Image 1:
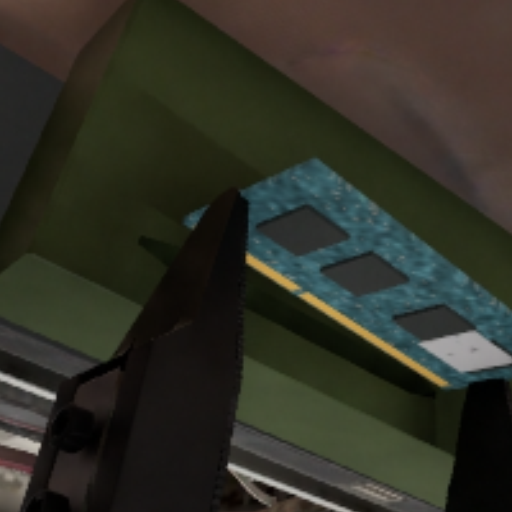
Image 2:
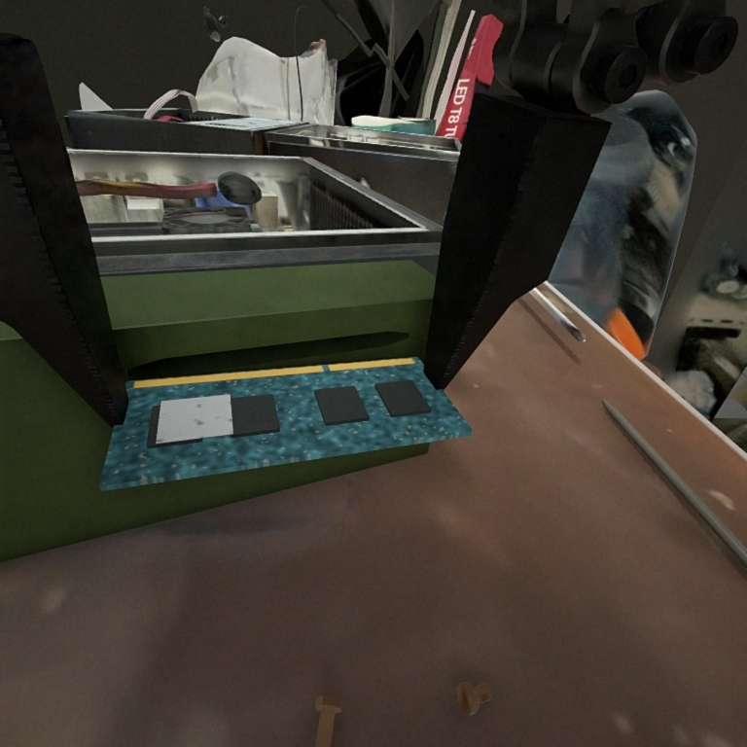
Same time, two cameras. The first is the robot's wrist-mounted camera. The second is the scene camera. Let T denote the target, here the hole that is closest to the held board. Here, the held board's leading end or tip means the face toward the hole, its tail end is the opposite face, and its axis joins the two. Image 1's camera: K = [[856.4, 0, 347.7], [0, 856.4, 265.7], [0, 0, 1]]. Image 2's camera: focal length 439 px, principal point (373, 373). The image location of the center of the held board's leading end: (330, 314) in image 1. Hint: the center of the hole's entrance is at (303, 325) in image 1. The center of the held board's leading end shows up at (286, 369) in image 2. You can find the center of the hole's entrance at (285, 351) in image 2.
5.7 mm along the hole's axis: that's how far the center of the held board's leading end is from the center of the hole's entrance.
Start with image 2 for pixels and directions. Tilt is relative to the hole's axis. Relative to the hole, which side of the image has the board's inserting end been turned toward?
Right

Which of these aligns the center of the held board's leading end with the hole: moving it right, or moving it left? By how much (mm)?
2 mm right

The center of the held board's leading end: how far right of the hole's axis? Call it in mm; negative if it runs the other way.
-2

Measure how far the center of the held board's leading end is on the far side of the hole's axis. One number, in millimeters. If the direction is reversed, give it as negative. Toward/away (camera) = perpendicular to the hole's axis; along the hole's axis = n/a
1

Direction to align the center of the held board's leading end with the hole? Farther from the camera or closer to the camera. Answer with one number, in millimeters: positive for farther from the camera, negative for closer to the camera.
-1

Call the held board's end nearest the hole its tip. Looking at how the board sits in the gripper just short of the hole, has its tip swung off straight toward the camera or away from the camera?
Its tip has swung 2° away from the camera.

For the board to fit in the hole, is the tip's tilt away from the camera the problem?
Yes
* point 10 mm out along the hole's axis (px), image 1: (338, 313)
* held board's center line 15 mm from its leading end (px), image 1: (393, 297)
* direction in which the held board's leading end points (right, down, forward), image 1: [-0.72, 0.23, 0.66]
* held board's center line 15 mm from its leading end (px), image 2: (296, 408)
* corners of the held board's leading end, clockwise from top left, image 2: (125, 381), (417, 356), (417, 360), (126, 385)
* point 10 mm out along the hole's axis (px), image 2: (296, 373)
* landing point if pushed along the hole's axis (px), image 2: (280, 357)
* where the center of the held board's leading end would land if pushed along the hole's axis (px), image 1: (311, 321)
